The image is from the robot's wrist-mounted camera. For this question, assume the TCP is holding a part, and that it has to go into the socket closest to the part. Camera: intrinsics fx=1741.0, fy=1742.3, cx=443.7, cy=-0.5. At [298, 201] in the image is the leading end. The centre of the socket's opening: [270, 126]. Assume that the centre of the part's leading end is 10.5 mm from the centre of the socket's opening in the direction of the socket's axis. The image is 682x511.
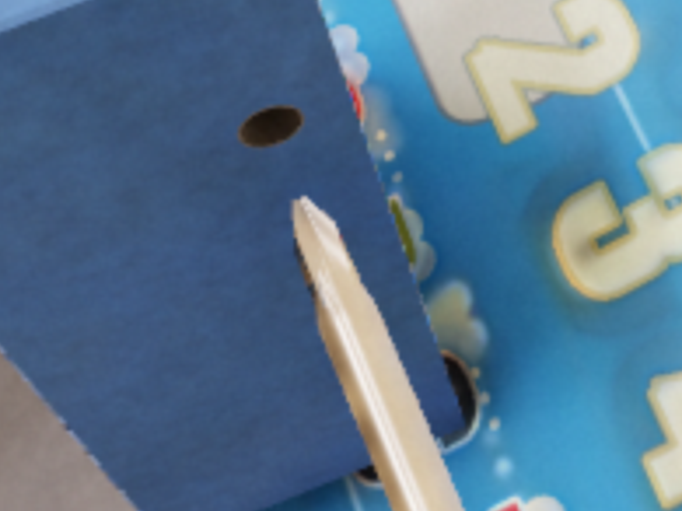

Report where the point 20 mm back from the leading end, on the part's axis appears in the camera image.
[392, 426]
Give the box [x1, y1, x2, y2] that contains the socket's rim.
[239, 107, 301, 146]
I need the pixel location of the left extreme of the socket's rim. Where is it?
[240, 137]
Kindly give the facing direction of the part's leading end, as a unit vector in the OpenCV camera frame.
[-0.39, -0.78, 0.50]
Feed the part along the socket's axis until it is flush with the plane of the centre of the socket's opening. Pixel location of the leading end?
[262, 99]
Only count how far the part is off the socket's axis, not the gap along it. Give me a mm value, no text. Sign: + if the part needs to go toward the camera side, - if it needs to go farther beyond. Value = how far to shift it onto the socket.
-4
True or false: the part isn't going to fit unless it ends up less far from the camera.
False
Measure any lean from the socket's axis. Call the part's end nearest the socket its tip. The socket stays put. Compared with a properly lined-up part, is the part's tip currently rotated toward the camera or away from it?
The tip is rotated 5° toward the camera.
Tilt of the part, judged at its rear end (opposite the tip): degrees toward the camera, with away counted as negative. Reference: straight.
-5°
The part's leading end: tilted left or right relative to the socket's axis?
Left
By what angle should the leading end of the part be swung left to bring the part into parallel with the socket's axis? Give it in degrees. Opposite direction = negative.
-3
